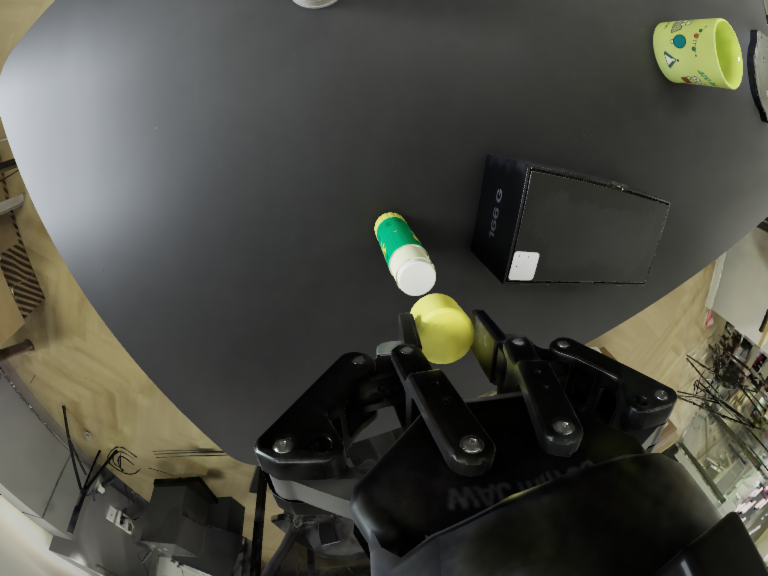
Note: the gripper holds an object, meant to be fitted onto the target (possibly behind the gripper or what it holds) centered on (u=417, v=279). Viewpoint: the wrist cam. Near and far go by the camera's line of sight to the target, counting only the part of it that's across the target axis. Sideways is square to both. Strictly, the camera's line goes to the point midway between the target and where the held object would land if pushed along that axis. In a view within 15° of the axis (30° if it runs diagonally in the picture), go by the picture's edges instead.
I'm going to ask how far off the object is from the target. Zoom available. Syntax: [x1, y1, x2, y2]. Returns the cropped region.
[340, 190, 510, 360]
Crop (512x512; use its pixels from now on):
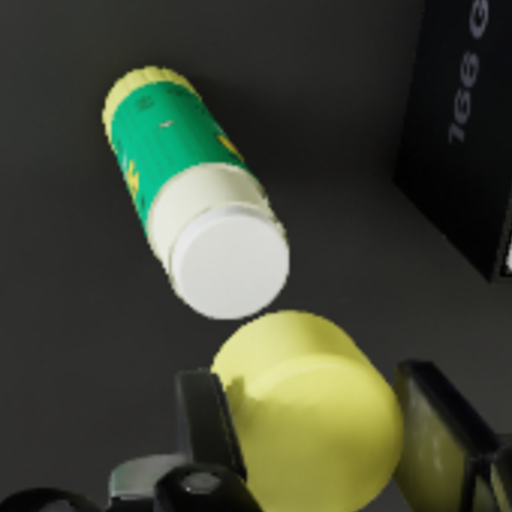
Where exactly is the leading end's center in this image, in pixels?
[287, 389]
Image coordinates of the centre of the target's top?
[234, 269]
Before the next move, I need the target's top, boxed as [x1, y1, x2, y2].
[176, 215, 291, 321]
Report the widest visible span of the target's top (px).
118 px
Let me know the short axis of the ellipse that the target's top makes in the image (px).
101 px
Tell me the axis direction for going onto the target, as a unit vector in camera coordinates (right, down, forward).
[-0.14, -0.46, 0.87]
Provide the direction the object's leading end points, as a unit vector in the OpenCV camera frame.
[-0.03, -0.23, 0.97]
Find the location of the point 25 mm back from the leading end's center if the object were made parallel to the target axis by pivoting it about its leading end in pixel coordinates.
[326, 468]
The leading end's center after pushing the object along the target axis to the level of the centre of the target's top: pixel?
[248, 311]
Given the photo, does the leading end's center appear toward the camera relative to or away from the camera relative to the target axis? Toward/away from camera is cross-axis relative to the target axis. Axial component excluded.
away
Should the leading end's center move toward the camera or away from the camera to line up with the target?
toward
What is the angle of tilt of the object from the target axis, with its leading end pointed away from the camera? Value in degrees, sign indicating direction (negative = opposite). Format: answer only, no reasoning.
16
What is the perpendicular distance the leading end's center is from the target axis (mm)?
11.0 mm
